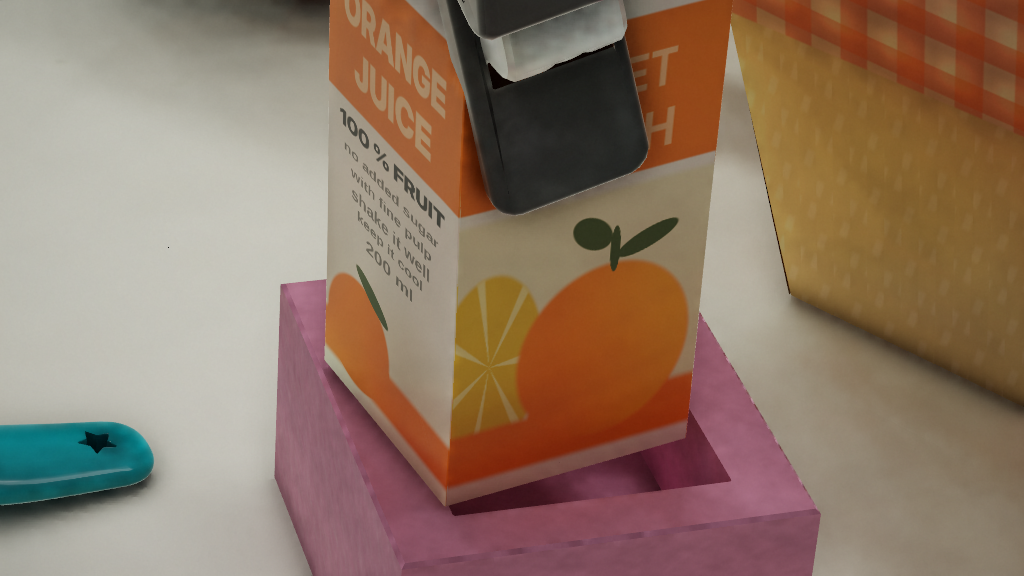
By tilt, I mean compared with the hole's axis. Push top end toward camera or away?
away

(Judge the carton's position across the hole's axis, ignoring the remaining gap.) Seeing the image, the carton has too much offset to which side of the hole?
The left

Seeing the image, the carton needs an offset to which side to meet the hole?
The right

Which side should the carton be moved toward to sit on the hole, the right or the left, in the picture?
right

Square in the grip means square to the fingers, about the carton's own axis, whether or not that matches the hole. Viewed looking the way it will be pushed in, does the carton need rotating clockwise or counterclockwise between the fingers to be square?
clockwise

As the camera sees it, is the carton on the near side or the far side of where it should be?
the far side

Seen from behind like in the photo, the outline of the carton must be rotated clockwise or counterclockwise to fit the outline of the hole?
clockwise

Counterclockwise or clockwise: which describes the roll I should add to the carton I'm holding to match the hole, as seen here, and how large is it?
Clockwise, 12°.
